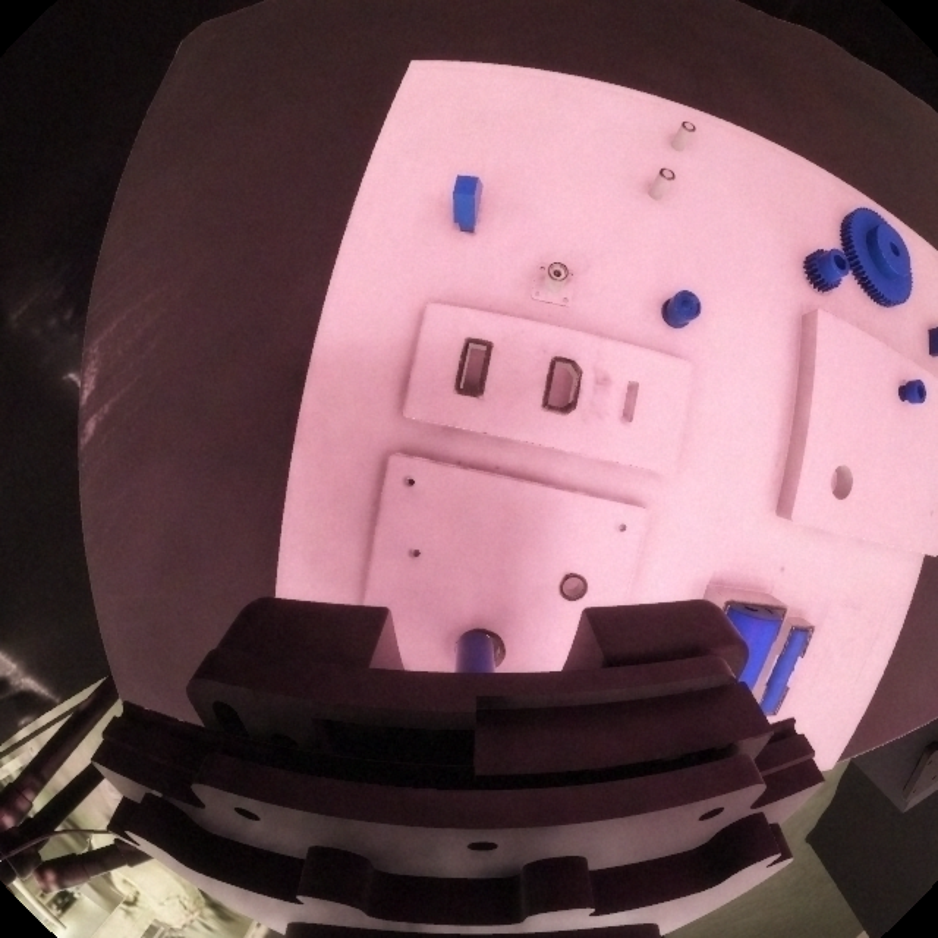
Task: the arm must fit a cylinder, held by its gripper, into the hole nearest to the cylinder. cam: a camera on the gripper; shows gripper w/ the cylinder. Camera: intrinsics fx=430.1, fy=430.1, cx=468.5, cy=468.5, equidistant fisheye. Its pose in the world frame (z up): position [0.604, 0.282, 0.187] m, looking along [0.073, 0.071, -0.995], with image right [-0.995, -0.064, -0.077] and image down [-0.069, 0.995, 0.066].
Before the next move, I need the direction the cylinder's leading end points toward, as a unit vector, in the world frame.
[0.07, -0.02, -1.00]
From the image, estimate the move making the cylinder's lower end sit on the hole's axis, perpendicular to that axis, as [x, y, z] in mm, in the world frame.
[-2.7, 2.9, 0.0]
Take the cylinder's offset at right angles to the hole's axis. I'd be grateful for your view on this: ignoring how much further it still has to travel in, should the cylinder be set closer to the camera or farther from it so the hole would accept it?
farther
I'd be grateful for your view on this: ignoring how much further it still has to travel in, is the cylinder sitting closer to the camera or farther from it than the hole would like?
closer
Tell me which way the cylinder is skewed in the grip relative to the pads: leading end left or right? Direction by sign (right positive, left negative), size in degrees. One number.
0
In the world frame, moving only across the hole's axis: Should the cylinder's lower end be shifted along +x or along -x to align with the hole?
-x
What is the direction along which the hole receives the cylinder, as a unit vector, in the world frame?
[0.00, 0.00, -1.00]
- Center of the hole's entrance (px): [480, 650]
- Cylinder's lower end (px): [474, 646]
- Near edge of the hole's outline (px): [482, 633]
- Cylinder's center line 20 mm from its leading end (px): [474, 670]
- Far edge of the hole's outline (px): [478, 666]
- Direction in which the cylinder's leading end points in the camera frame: [0.01, -0.09, 1.00]
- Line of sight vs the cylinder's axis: 29°
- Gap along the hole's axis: 2 mm
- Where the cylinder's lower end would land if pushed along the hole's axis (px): [474, 644]
